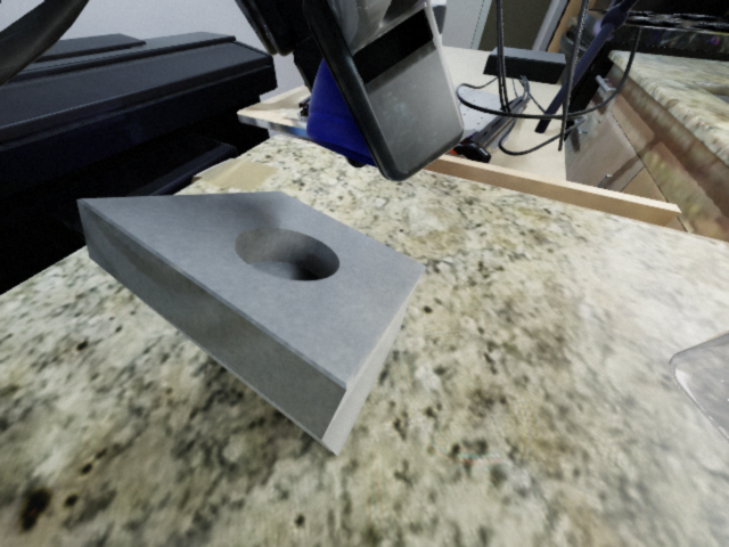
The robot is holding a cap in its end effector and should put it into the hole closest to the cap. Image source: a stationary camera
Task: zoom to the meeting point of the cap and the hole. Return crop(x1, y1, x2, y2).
crop(250, 110, 510, 370)
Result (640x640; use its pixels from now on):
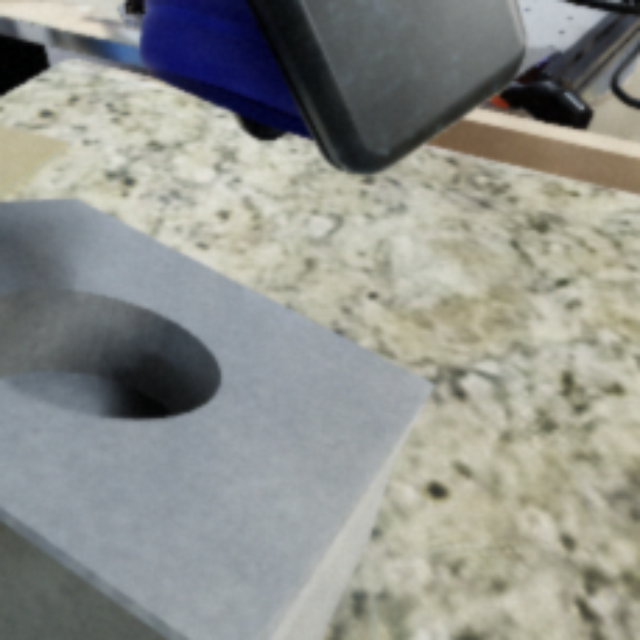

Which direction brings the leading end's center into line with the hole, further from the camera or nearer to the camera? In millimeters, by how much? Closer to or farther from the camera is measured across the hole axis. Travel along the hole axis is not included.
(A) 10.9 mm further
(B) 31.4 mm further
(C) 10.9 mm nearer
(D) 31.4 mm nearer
C

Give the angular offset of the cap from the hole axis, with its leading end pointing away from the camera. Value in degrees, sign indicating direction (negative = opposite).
-9

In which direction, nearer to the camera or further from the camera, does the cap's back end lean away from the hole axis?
further
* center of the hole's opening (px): (101,346)
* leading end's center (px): (255,112)
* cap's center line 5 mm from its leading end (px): (267,69)
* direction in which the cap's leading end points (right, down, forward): [-0.31, 0.89, 0.32]
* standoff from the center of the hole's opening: 31.5 mm
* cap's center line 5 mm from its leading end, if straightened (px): (268,69)
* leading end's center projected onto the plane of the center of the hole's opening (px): (189,334)
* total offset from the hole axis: 15.5 mm
